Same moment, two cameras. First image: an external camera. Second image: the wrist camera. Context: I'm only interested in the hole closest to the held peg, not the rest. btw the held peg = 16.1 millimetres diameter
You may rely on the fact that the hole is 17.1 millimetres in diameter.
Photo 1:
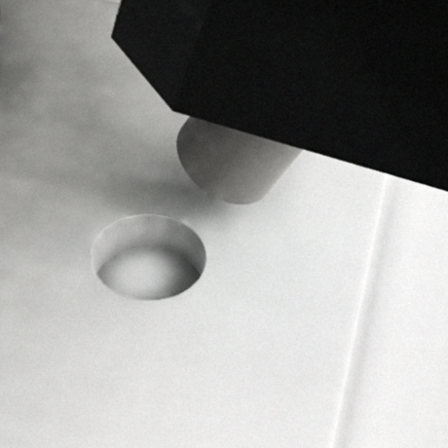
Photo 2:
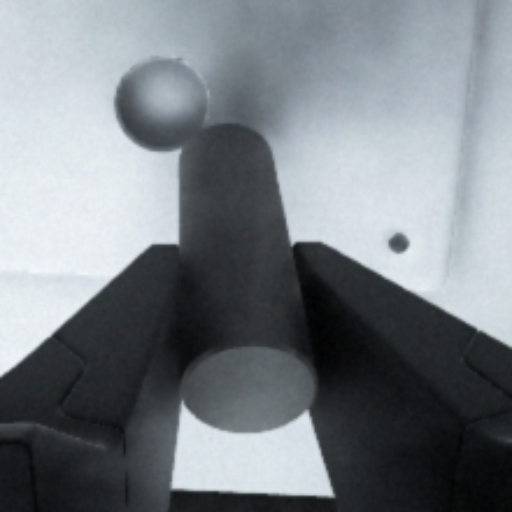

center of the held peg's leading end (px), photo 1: (223, 161)
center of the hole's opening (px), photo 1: (148, 256)
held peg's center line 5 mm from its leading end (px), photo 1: (239, 141)
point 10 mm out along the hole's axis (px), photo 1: (149, 209)
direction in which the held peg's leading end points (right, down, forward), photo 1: [-0.43, 0.45, 0.78]
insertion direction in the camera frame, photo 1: [-0.02, 0.57, 0.82]
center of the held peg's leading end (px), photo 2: (225, 163)
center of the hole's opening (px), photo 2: (162, 104)
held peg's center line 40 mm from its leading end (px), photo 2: (243, 334)
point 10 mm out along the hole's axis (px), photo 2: (162, 107)
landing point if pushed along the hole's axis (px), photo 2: (221, 155)
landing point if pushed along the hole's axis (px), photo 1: (220, 212)
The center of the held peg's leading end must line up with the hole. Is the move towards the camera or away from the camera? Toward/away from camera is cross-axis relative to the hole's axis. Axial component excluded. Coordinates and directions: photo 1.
towards
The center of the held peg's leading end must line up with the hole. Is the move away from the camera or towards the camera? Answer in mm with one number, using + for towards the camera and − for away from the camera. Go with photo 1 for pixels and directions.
+9
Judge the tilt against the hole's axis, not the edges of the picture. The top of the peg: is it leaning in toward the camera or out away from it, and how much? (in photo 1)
In toward the camera, 4 degrees
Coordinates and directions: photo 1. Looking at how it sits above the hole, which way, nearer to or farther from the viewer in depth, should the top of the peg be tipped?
Away from the viewer
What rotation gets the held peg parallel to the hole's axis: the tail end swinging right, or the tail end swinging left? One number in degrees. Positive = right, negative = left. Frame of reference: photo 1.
-25
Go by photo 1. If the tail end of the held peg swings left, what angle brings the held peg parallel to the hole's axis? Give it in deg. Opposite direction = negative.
+25
